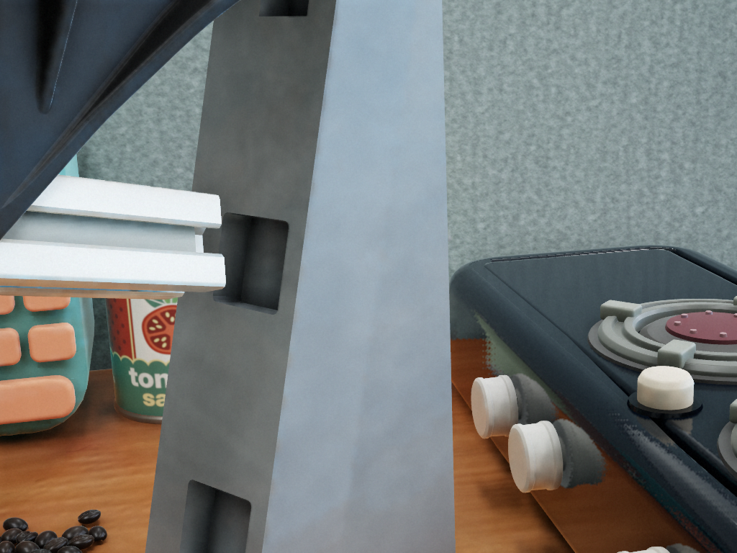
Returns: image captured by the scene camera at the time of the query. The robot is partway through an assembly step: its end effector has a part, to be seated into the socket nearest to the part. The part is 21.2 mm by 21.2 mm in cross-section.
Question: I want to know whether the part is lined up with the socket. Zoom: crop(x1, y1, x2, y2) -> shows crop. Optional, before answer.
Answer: crop(0, 40, 420, 460)
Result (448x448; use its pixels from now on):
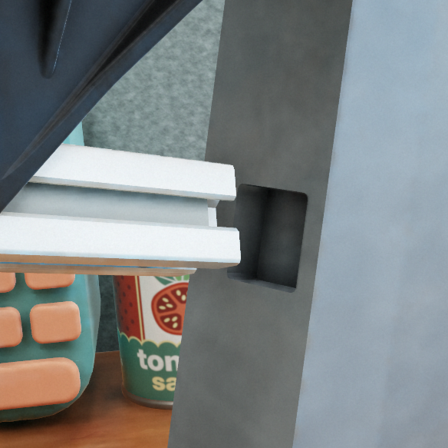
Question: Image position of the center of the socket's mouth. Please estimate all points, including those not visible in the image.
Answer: (266, 237)
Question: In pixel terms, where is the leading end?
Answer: (202, 221)
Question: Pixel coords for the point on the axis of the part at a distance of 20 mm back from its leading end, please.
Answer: (127, 216)
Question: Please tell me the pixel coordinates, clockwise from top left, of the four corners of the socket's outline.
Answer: (238, 182), (308, 193), (295, 293), (226, 278)
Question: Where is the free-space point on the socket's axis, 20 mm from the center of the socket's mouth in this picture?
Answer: (201, 232)
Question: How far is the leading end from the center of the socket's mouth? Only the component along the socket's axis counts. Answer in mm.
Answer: 24.4 mm
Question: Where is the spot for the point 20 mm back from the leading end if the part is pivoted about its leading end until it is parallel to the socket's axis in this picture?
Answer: (127, 215)
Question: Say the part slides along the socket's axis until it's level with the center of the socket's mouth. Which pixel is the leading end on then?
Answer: (282, 228)
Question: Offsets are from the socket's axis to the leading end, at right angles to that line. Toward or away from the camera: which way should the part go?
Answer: Away from the camera
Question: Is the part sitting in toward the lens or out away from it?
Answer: in
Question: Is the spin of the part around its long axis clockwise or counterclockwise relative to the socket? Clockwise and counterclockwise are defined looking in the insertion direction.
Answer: counterclockwise
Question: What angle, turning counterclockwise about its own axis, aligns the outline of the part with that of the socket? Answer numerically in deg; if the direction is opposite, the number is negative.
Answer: -16
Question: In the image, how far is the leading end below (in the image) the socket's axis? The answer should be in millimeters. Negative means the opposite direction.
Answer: -2.3
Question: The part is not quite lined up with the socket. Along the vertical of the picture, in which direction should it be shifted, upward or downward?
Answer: Downward
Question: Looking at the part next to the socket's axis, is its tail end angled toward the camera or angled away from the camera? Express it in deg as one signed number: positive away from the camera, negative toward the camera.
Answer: 0
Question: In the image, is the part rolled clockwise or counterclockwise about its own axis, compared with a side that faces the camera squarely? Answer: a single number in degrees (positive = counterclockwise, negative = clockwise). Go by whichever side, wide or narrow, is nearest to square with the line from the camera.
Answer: 12
